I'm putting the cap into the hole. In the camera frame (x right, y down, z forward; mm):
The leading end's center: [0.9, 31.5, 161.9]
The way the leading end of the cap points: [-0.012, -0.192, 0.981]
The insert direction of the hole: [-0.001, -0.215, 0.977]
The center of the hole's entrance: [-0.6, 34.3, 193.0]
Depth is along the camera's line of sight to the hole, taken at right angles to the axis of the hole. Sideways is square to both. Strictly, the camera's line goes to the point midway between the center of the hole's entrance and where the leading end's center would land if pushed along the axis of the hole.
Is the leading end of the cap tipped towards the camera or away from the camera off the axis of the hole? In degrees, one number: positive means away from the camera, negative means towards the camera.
1

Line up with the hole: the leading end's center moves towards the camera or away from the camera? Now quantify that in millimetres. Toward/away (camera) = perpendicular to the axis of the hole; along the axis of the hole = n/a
Away, 9.4 mm

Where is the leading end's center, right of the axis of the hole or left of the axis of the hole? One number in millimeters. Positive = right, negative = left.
1.5

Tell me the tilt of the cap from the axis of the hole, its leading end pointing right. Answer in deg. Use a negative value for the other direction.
-1
